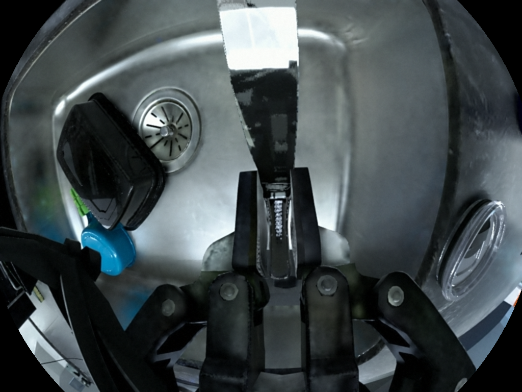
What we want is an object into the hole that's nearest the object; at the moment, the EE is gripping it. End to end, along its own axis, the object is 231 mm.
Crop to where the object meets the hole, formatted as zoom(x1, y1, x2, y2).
zoom(230, 200, 330, 300)
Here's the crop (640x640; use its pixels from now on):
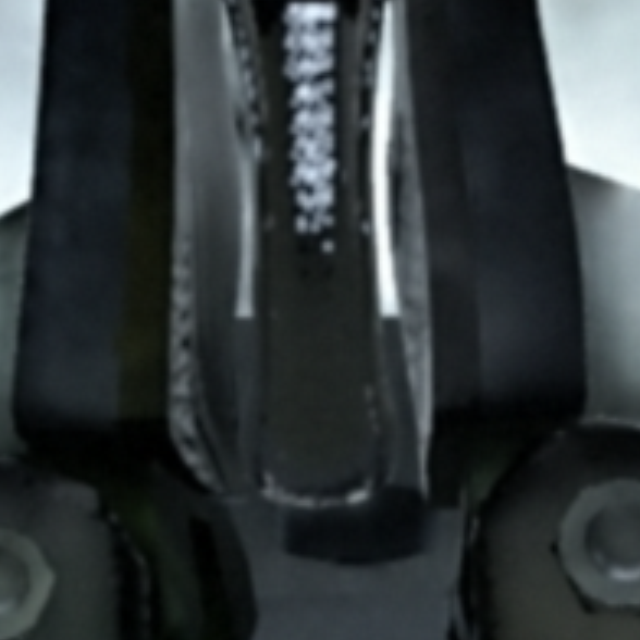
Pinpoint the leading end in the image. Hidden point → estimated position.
[320, 483]
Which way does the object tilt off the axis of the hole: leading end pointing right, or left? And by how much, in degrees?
1 degree right
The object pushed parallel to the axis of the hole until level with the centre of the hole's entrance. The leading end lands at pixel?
[319, 500]
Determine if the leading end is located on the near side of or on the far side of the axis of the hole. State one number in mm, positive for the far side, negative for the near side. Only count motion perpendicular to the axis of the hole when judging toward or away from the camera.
3.1
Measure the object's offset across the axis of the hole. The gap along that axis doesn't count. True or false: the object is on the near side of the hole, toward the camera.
False
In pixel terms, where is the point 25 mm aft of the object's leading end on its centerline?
[319, 420]
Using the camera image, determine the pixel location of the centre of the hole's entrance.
[360, 523]
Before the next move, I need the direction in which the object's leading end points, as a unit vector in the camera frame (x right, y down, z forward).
[0.09, 0.67, 0.74]
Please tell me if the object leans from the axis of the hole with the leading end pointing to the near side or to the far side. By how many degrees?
2 degrees to the far side
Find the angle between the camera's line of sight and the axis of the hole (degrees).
19
